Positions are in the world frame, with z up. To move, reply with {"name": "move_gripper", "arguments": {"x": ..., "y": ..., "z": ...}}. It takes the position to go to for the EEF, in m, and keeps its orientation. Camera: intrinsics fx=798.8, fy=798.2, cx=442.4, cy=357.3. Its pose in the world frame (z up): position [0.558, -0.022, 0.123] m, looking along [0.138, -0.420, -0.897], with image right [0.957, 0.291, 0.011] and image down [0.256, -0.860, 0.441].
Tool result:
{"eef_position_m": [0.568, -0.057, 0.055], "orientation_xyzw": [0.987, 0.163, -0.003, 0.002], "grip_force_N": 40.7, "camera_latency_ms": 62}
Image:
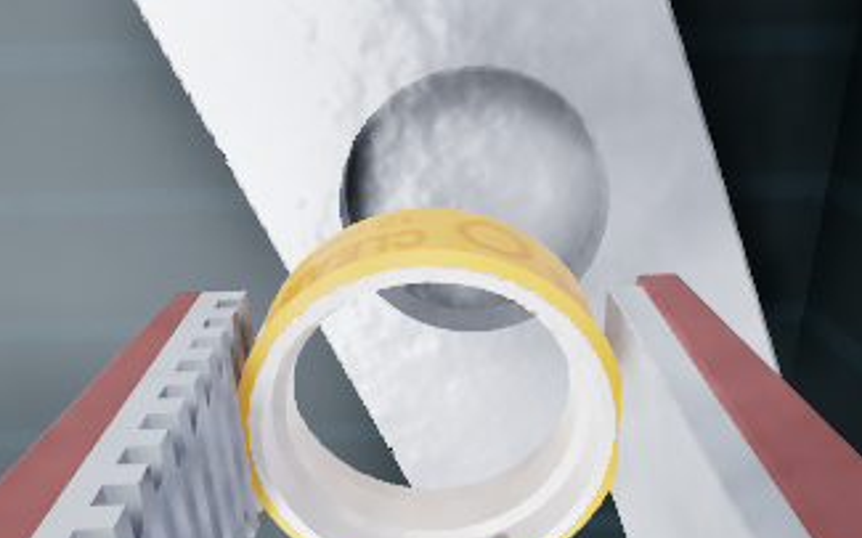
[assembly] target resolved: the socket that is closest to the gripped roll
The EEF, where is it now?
[0.568, -0.057, 0.055]

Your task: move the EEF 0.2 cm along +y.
{"name": "move_gripper", "arguments": {"x": 0.568, "y": -0.055, "z": 0.055}}
